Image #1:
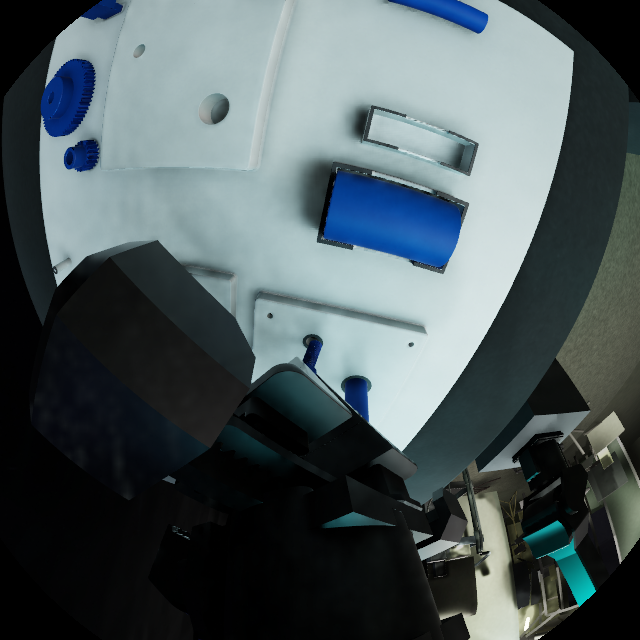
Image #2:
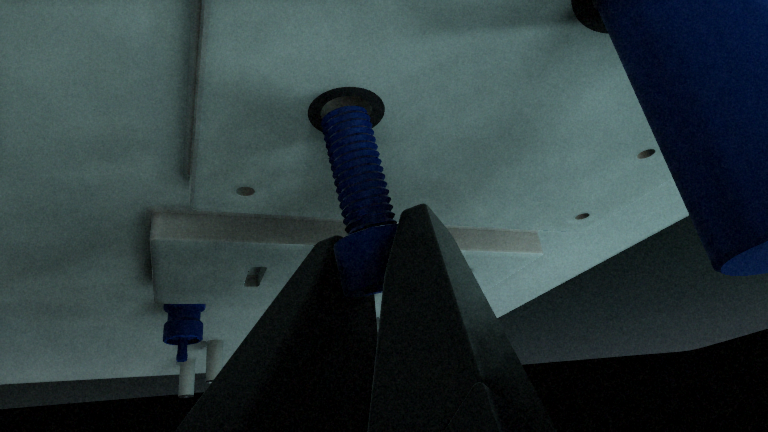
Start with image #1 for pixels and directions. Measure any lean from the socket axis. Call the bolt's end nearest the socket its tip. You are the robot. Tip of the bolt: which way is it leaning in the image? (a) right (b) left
a

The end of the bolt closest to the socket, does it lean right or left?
It leans right.

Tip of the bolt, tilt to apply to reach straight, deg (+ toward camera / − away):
-10°

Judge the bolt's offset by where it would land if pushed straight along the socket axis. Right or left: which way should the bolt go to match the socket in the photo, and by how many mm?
Left, 2 mm

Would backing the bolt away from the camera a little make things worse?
No

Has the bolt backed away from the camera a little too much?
No

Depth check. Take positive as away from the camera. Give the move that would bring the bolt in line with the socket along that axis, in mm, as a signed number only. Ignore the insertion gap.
+1
